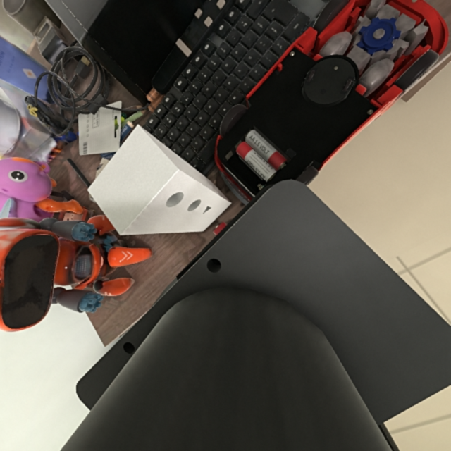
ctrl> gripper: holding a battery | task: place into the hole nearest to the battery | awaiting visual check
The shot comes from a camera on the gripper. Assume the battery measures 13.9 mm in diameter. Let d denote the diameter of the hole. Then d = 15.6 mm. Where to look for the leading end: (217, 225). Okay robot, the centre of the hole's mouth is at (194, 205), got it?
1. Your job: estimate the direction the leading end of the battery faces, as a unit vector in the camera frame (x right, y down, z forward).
[-0.69, -0.72, 0.07]

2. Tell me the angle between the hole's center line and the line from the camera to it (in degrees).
67

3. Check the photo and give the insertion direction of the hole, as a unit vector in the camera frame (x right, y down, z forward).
[-0.66, -0.73, 0.19]

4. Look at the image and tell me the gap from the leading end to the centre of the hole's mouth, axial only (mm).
29

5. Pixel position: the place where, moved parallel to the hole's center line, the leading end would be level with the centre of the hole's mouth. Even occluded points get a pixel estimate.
(198, 204)

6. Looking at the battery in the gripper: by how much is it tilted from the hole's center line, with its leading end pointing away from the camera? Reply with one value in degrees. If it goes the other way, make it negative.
-7

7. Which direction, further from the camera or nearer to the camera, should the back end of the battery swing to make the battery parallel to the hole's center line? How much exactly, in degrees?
7° nearer

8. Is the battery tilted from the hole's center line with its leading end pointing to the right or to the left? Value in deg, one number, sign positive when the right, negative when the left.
-2

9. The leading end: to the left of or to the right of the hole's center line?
Right

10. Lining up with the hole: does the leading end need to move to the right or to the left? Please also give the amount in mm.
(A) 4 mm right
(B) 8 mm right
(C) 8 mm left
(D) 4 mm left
D

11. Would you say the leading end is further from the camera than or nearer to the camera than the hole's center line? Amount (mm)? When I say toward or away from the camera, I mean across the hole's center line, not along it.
Hard to tell from this view: somewhere between 4 mm nearer and 7 mm further. I'd look again from closer, or from another side.
